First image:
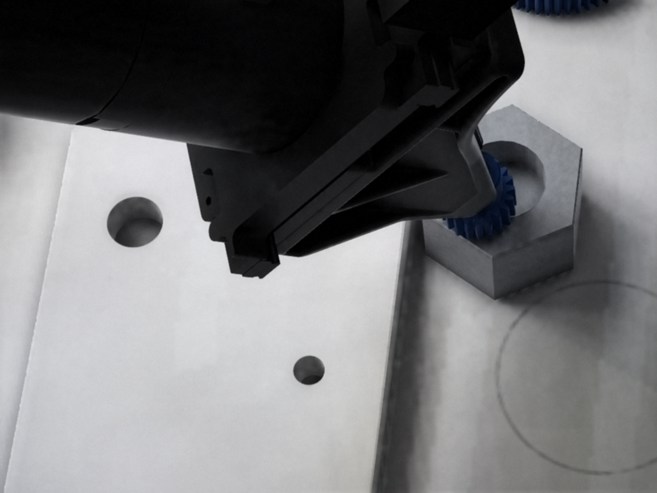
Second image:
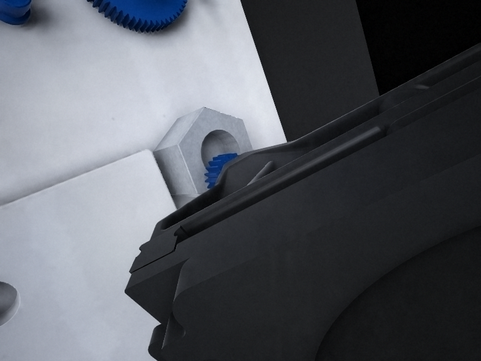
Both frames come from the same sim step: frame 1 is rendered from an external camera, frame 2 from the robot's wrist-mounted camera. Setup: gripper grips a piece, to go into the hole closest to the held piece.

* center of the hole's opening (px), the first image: [502, 179]
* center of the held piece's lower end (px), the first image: [478, 206]
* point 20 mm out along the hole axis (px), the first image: [500, 146]
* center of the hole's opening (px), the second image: [221, 153]
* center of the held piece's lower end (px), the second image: [222, 176]
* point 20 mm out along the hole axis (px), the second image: [246, 148]
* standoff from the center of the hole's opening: 1.9 mm
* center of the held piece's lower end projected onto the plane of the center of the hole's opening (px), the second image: [220, 176]
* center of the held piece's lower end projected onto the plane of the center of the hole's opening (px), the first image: [478, 209]
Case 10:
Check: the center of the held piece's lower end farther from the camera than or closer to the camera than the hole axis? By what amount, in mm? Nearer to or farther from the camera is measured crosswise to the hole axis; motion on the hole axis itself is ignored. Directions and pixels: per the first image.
closer, 9.4 mm
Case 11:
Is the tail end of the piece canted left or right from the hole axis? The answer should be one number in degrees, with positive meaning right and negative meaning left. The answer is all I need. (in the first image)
-2
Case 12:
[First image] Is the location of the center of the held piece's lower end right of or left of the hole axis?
left
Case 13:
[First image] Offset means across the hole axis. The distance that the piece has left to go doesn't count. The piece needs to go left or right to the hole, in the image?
Right
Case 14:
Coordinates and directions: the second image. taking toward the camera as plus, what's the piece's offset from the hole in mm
+3.1 mm
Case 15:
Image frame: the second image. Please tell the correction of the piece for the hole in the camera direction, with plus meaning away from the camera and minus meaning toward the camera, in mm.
+3.1 mm
